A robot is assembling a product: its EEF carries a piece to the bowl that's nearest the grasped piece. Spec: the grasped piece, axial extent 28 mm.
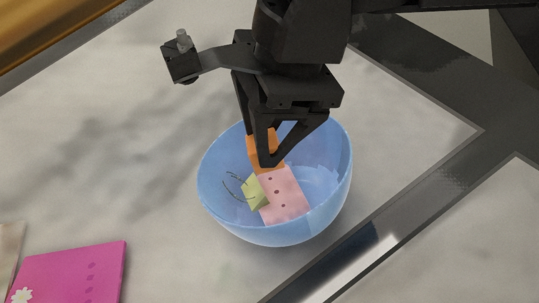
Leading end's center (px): (268, 161)
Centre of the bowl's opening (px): (272, 162)
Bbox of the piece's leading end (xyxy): [252, 147, 285, 176]
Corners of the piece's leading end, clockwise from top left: (252, 155), (281, 147), (285, 168), (256, 176)
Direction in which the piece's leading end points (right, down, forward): [0.25, 0.67, 0.69]
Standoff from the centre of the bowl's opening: 2 mm
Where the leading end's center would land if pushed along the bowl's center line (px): (269, 163)
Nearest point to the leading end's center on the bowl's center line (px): (271, 161)

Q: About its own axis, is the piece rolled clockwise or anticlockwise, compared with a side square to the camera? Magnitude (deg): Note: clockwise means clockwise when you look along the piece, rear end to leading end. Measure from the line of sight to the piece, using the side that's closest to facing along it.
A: Clockwise, 8°

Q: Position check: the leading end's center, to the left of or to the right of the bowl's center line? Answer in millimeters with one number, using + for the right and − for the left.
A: -2

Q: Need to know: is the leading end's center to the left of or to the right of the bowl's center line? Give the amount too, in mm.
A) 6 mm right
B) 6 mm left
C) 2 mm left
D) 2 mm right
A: C

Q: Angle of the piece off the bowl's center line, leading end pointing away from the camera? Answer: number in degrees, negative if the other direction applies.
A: 0
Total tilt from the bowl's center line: 1°
